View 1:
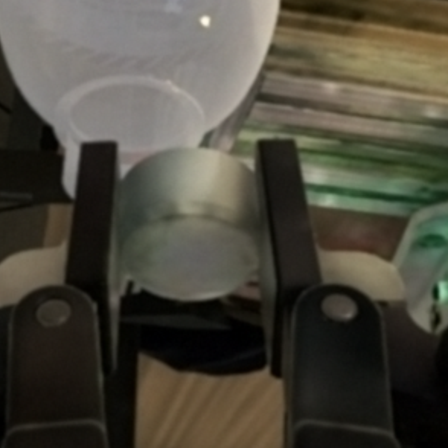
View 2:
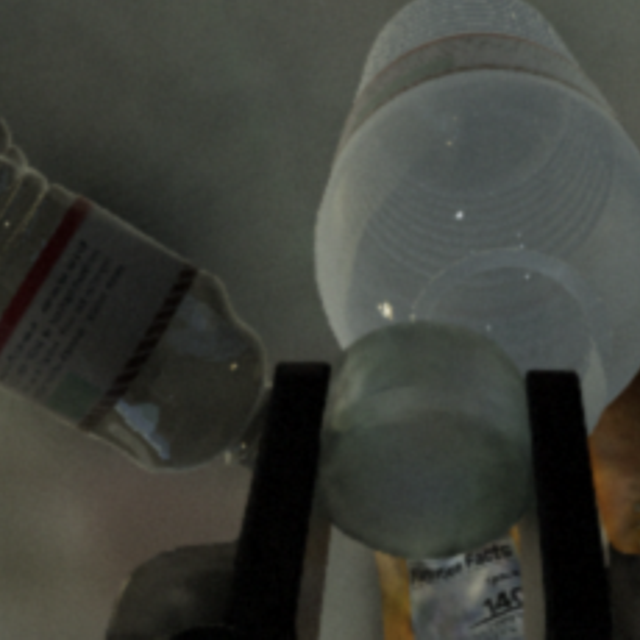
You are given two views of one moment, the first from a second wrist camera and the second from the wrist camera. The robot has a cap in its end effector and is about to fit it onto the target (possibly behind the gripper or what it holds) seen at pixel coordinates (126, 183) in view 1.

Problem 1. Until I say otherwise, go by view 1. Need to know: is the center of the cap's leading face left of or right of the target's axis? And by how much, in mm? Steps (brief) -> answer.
Leading end at (190,199), target at (126,183)
Gap along the axis ≈ 3.7 mm
Pushed straight on, it lands at (190,182)
Its miss has a component of 63.9 px right
Scale that way ≈ 5.3 px/mm
Offset = 63.9 / 5.3 = 12.1 mm
=> 12.1 mm right

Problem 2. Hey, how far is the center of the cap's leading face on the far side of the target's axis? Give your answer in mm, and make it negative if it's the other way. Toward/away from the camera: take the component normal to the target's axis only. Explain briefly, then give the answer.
View 1: leading end at (190,199), target at (126,183)
View 2: leading end at (424,407), target at (515,393)
Let g be the gap along the axis, d the offset away from view 1's camera, and s the offset to the right in view 1
s ≈ 12.1 mm
In view 1 it looks 2.4 mm out along the axis: 0.84 g + 0.55 d - 0.02 s = 2.4
In view 2 it looks 0.1 mm out along the axis: 0.49 g - 0.85 d - 0.19 s = 0.1
Solving: g = 3.6 mm, d = -0.7 mm
=> -0.7

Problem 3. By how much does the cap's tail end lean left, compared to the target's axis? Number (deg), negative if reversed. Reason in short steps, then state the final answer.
Leading end at (190,199)
10 mm back along its center line: (190,241)
If it were straight, that would be at (190,246)
The difference has a component of 0.8 px left
At about 5.61 px/mm, that's 0.8 / 5.61 = 0.1 mm
Its tail end leans asin(0.1 / 10) = 1° that way, so its leading end points right
=> 1

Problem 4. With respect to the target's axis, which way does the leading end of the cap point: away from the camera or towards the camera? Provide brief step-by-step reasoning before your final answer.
If it were straight, the cap would be seen about 58° from end-on
It's seen about 48° from end-on
Its tail end leans 58 - 48 = 10° towards the camera, so its leading end points away from the camera
=> Away

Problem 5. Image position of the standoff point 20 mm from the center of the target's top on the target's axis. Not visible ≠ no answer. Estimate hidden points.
(122,278)

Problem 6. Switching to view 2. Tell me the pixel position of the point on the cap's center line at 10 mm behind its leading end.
(424,460)

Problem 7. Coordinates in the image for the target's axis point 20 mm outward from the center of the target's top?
(528,479)

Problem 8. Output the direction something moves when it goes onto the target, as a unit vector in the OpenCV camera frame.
[0.00, -0.31, 0.95]

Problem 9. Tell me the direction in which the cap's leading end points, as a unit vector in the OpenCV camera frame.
[-0.01, -0.46, 0.89]

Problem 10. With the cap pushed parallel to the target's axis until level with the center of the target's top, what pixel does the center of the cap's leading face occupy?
(424,393)
